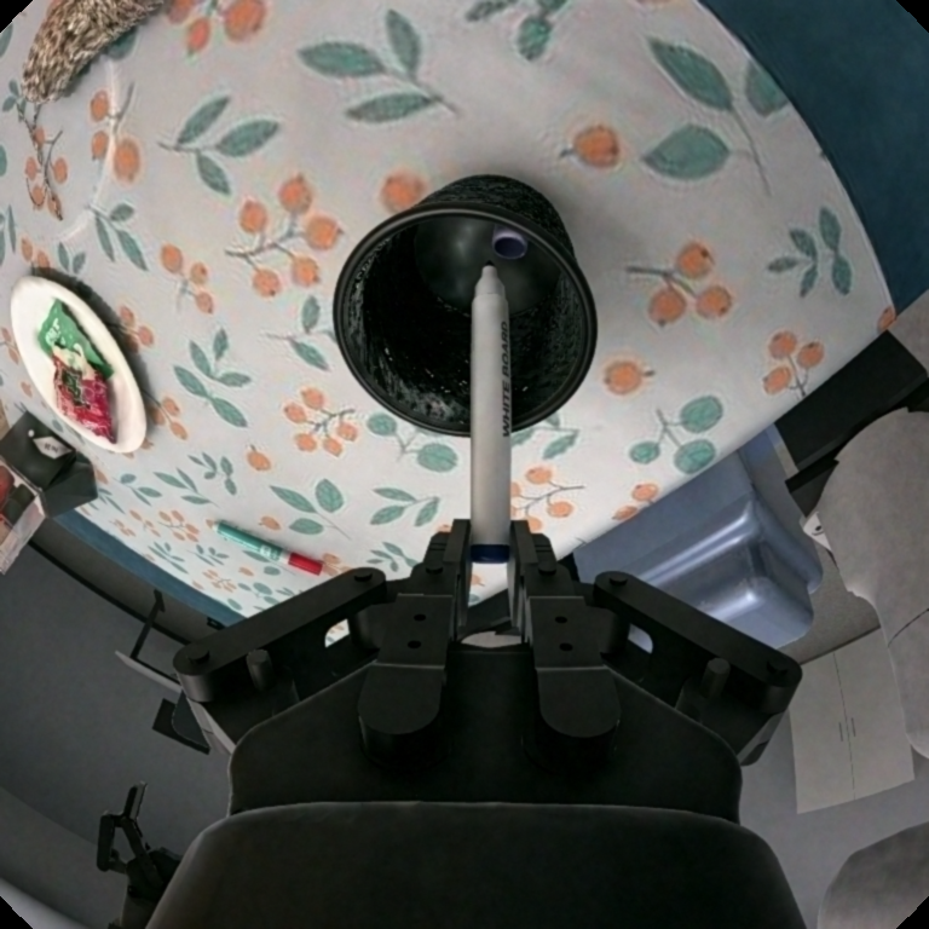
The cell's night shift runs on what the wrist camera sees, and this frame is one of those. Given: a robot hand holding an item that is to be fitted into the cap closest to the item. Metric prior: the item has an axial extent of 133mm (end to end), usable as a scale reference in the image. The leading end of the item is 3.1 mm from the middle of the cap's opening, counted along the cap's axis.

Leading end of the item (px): (489, 261)
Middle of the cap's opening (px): (509, 247)
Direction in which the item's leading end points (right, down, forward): [0.02, -0.95, 0.30]
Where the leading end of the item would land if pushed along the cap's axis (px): (490, 256)
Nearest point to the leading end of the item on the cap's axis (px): (508, 252)
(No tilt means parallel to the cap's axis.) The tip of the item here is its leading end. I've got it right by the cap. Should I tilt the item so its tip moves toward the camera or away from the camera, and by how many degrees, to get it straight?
Tip toward the camera, 5°
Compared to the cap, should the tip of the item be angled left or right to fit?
Right.
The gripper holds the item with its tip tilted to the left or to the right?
The tip is tilted to the left.
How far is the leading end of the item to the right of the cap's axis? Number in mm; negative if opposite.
-8.0
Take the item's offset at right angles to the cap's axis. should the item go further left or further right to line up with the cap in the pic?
further right
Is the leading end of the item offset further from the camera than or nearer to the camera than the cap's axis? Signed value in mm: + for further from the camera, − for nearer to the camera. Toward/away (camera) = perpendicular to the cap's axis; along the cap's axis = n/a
8.1
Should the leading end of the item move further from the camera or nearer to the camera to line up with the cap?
Nearer
